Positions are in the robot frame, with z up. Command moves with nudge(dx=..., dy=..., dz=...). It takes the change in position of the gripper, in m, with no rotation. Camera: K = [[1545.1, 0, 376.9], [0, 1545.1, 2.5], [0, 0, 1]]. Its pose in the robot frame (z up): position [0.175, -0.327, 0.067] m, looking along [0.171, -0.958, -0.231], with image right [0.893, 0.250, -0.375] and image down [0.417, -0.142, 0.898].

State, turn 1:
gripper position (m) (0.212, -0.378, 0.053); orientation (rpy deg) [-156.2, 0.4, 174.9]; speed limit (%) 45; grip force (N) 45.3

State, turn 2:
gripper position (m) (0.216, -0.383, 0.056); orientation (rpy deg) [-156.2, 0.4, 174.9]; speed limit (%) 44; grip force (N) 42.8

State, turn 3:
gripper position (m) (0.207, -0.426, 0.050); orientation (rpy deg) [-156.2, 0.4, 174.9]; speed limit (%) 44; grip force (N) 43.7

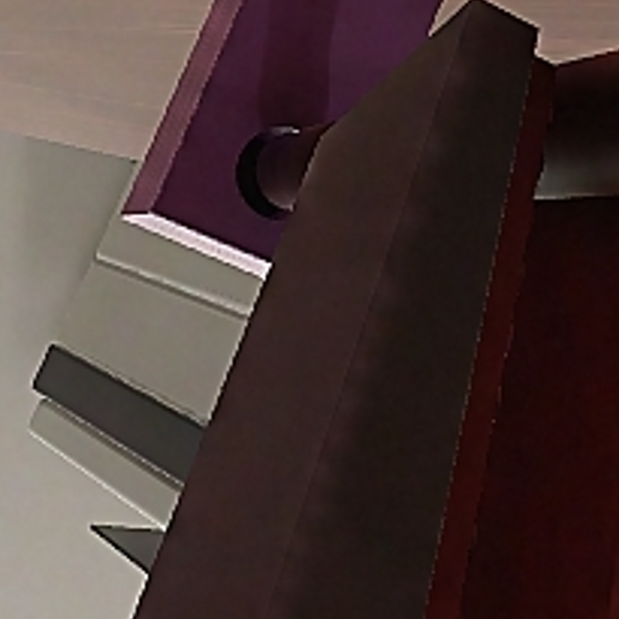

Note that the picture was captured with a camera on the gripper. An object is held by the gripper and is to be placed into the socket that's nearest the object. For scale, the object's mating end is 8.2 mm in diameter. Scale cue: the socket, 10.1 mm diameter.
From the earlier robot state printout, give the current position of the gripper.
(0.207, -0.426, 0.050)

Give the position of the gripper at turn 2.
(0.216, -0.383, 0.056)

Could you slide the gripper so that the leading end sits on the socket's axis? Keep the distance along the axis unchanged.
nudge(dx=0.000, dy=0.000, dz=0.000)
